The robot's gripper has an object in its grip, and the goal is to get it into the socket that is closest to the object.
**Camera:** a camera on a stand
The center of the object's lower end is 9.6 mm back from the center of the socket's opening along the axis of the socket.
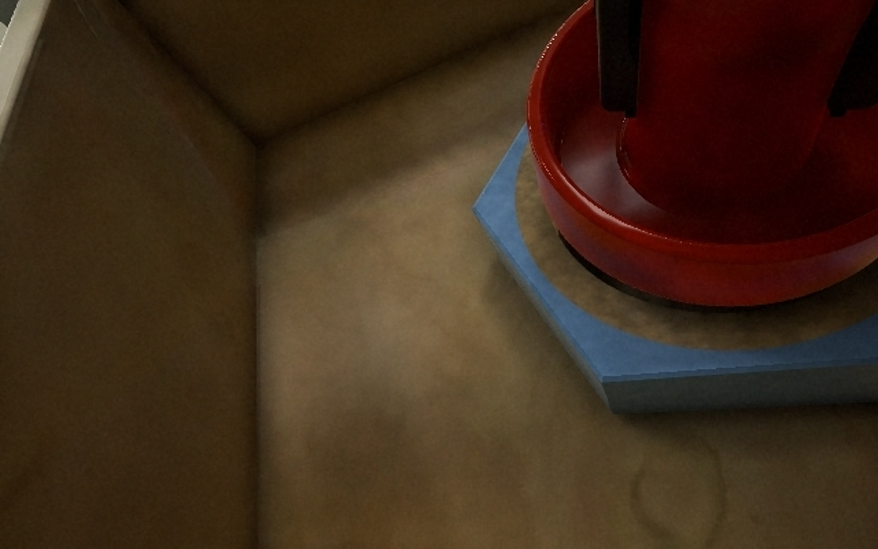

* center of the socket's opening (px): [708, 164]
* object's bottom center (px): [711, 148]
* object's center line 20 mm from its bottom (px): [727, 80]
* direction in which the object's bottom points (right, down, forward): [0.28, 0.42, 0.86]
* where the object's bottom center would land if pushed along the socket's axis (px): [709, 175]
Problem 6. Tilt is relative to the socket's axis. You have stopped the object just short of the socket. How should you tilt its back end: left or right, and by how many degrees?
Left, 5°
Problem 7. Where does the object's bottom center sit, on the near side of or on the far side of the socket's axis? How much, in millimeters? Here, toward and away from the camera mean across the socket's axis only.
near side, 3.3 mm
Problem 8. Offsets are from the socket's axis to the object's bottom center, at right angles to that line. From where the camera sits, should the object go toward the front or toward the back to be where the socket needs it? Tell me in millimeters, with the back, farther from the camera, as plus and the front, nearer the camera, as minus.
+3.3 mm
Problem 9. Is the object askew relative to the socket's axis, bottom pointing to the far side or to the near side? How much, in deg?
far side, 3°
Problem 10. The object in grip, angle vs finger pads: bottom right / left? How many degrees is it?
0°
